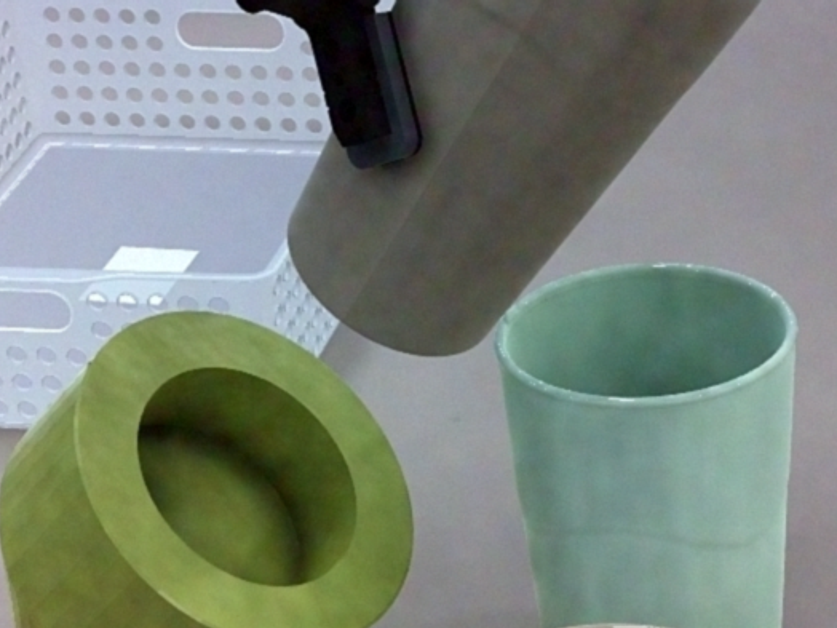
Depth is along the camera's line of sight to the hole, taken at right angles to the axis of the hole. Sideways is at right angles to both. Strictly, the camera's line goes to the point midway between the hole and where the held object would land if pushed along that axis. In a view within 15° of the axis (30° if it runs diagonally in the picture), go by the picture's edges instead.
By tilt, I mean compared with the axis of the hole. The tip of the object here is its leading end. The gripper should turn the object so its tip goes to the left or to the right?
So the tip goes to the left.
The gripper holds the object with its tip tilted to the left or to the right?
The tip is tilted to the right.
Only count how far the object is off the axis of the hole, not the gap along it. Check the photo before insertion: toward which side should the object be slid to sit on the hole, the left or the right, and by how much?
The right, 12.0 mm
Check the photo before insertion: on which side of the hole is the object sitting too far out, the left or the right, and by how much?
The left, 12.0 mm
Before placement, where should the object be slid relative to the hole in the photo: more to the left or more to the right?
It should be slid more to the right.
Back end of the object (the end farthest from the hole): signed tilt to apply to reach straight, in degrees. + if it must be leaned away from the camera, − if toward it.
-5°
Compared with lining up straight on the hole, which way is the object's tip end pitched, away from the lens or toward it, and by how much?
Toward the lens, 5°
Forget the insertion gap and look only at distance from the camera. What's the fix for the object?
Move it toward the camera.
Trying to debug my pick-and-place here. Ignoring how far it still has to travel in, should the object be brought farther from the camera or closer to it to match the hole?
Closer
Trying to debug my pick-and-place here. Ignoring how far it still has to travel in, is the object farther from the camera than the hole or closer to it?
Farther
